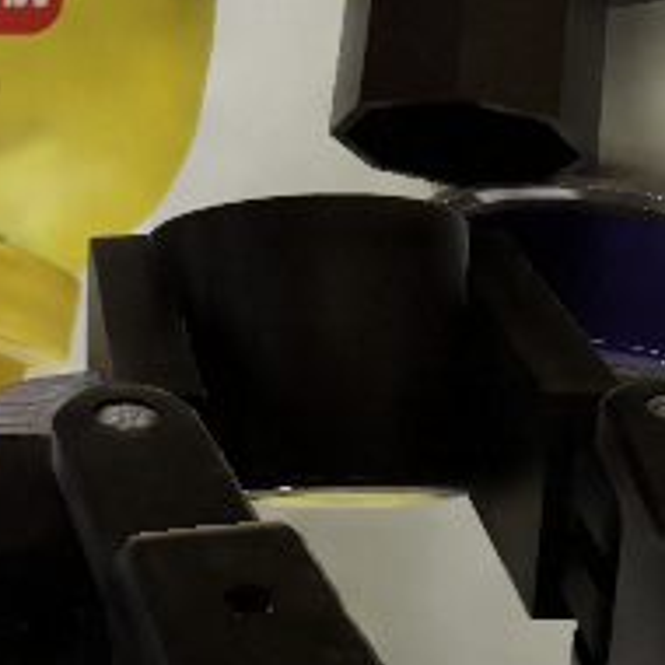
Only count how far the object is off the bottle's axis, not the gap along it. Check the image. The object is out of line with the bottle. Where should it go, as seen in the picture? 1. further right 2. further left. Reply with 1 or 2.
1
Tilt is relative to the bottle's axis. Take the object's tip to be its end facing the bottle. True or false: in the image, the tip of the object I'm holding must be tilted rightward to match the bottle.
True
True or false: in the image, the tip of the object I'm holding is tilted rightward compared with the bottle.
False
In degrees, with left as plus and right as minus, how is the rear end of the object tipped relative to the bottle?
-11°
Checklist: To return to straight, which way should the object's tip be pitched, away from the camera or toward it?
The tip should be pitched 4° away from the camera.
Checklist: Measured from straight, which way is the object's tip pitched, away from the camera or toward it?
The tip is pitched 4° toward the camera.
